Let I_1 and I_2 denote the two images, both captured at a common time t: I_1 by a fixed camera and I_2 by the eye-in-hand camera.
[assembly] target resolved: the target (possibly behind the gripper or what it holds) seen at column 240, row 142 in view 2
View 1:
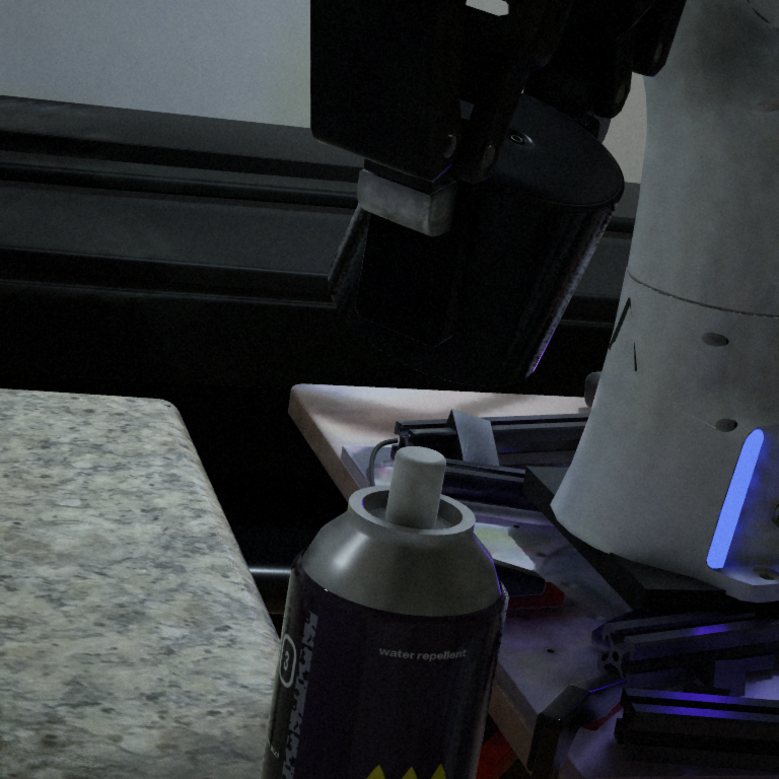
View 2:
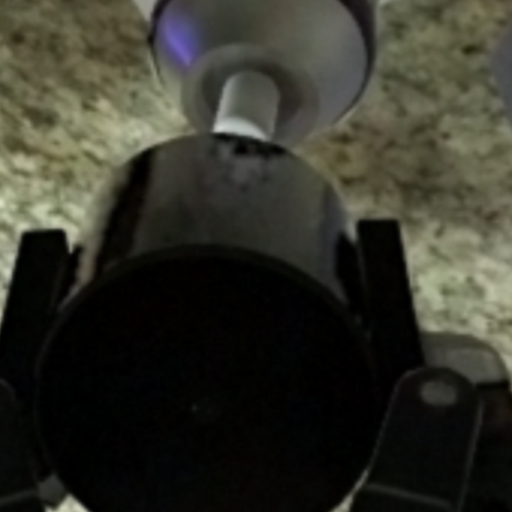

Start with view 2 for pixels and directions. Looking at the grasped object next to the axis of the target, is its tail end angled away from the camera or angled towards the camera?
Towards

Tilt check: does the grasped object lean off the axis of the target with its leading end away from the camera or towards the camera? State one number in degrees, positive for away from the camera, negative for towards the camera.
20

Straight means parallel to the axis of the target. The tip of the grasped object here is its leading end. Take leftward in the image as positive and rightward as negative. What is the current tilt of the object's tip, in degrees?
3°

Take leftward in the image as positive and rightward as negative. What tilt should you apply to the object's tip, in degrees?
-3°

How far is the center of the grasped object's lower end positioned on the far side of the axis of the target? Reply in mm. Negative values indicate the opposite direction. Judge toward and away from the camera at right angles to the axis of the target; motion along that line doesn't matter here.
2.5
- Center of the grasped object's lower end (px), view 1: (434,314)
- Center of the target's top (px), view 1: (421,453)
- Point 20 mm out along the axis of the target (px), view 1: (435,372)
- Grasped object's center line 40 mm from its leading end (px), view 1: (503,167)
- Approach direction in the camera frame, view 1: [-0.15, 0.94, 0.30]
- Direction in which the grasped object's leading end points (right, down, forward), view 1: [-0.36, 0.77, 0.53]
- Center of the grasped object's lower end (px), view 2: (217,266)
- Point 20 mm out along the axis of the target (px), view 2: (226,208)
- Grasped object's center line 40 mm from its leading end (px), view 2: (208,382)
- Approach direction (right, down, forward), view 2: [0.15, -0.61, 0.78]
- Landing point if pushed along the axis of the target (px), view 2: (241,152)
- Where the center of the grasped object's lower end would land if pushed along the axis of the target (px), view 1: (412,450)
